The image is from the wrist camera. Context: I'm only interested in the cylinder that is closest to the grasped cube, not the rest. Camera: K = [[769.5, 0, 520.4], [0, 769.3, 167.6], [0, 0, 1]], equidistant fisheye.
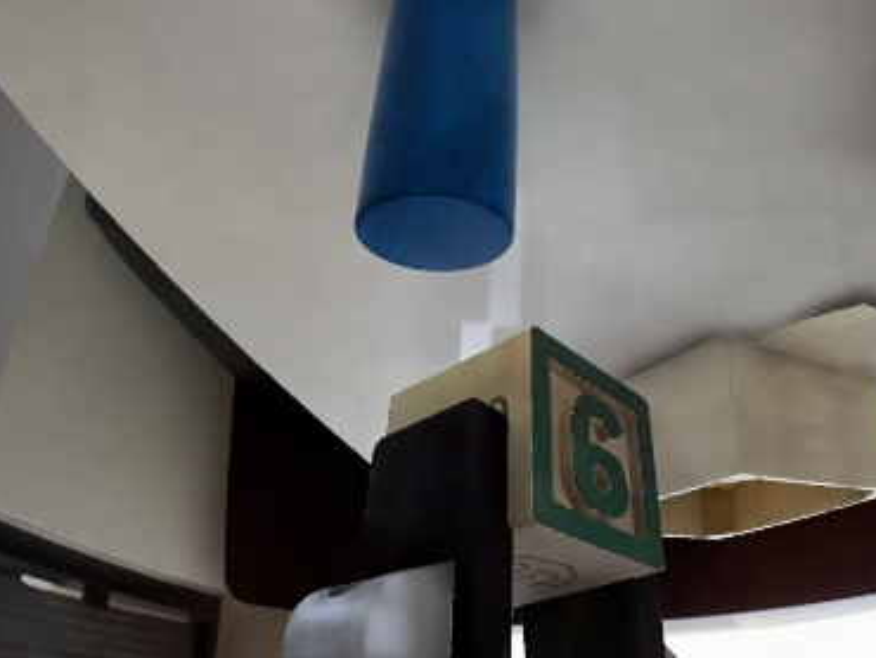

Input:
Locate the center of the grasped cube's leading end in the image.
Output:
(520, 398)
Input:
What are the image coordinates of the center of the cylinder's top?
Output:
(433, 237)
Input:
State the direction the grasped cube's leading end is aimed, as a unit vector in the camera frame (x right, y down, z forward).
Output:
[0.00, -0.67, 0.74]
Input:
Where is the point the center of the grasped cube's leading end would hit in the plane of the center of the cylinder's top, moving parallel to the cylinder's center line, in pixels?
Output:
(521, 243)
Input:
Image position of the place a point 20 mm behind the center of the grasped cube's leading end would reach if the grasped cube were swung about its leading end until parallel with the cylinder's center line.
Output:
(520, 518)
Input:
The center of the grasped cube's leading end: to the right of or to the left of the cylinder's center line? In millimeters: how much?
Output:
15.8 mm right
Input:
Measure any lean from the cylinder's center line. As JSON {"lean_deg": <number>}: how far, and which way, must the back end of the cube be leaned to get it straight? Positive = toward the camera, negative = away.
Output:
{"lean_deg": -12}
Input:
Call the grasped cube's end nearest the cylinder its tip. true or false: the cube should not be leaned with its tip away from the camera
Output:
true
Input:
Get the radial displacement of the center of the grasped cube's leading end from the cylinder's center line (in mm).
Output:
15.8
